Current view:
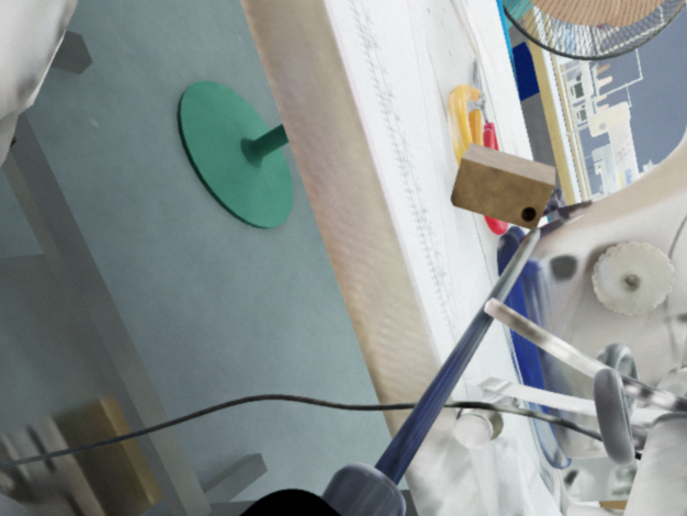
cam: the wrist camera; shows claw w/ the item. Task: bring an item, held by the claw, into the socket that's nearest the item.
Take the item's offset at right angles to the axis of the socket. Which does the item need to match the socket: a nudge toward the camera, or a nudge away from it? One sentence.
It needs a nudge toward the camera.

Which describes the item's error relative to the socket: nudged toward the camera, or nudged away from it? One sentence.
It's nudged away from the camera.

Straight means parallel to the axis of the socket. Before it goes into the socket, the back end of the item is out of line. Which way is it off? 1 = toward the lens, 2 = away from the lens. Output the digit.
1

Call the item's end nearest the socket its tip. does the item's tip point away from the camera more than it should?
yes

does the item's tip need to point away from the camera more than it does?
no

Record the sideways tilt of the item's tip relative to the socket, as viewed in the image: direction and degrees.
Right, 9°

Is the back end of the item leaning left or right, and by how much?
Left, 9°

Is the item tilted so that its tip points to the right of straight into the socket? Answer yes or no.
yes

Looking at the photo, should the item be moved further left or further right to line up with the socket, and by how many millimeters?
Further left, 5 mm

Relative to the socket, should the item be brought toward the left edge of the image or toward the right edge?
It should be brought toward the left edge.

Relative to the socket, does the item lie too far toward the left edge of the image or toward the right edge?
It lies too far toward the right edge.
